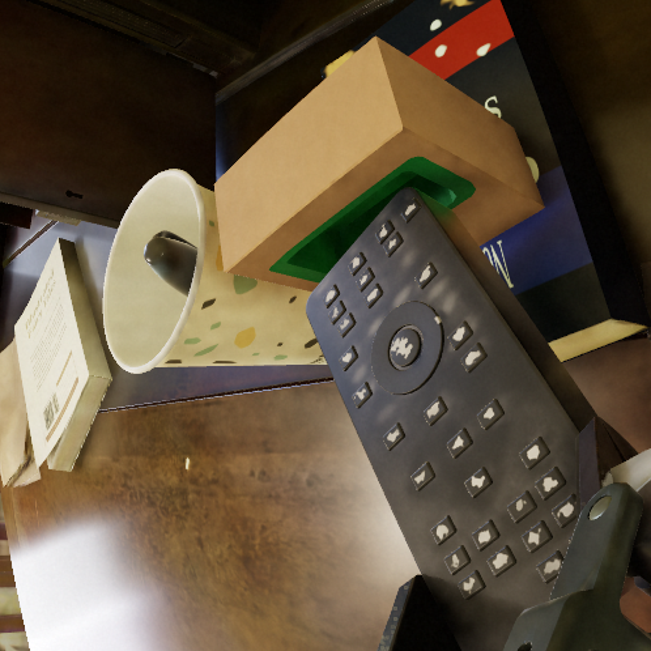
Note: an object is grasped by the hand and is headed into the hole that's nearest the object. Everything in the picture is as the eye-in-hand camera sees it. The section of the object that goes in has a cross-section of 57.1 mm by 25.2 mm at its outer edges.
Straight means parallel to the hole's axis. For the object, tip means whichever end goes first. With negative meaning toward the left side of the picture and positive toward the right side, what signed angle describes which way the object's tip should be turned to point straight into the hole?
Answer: +11°
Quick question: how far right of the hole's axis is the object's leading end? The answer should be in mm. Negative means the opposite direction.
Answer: -0.2
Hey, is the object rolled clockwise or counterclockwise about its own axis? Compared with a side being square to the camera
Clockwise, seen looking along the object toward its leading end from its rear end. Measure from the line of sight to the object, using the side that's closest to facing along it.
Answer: counterclockwise
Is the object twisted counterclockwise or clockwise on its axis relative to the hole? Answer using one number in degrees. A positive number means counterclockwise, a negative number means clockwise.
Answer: -2
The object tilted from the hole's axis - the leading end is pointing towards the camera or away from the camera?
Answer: away
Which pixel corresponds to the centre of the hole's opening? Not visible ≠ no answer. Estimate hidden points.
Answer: [370, 229]
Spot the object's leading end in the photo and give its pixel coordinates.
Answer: [375, 254]
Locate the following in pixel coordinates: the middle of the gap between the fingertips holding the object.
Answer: [521, 523]
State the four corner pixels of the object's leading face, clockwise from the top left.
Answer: [403, 183], [449, 211], [352, 317], [303, 299]
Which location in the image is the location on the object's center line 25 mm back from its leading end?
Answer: [403, 304]
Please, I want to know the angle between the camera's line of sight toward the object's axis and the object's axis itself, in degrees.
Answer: 45
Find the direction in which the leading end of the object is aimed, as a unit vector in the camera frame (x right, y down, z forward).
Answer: [-0.42, -0.73, 0.55]
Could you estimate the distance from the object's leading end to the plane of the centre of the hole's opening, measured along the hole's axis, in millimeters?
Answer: 10.5
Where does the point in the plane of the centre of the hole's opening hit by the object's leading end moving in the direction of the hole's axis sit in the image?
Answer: [369, 229]
